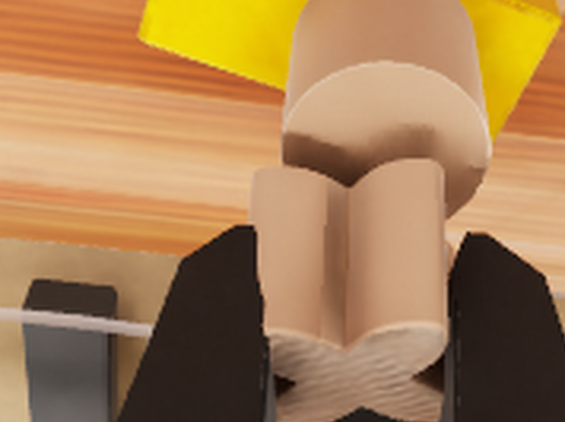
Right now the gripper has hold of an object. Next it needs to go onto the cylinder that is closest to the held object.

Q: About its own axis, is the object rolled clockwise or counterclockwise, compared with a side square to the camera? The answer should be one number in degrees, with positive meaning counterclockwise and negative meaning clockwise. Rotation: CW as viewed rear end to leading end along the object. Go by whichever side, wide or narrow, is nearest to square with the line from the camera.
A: +9.4

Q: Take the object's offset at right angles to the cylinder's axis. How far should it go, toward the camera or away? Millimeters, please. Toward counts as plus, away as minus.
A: +7.0 mm

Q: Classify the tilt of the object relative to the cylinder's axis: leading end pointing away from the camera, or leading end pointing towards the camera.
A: Towards

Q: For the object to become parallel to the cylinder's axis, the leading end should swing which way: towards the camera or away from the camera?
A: Away

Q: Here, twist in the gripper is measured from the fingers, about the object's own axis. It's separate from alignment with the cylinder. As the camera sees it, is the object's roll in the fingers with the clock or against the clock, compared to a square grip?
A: against the clock

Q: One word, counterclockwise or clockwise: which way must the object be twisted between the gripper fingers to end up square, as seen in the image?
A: clockwise

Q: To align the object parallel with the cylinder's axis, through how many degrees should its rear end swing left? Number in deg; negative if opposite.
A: -0.9

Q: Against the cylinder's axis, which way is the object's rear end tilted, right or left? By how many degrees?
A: 0.9 degrees left

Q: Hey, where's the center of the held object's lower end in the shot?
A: (359, 221)

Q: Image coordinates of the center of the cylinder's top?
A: (385, 156)

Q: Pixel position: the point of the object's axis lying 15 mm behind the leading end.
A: (356, 315)

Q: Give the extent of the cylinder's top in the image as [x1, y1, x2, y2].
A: [280, 62, 490, 239]

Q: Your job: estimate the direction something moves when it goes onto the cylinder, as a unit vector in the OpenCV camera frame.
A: [0.00, -0.63, 0.77]

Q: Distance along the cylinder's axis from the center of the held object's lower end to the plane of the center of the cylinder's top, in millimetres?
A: 5.3 mm

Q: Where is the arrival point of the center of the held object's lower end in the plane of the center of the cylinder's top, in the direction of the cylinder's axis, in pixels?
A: (359, 198)
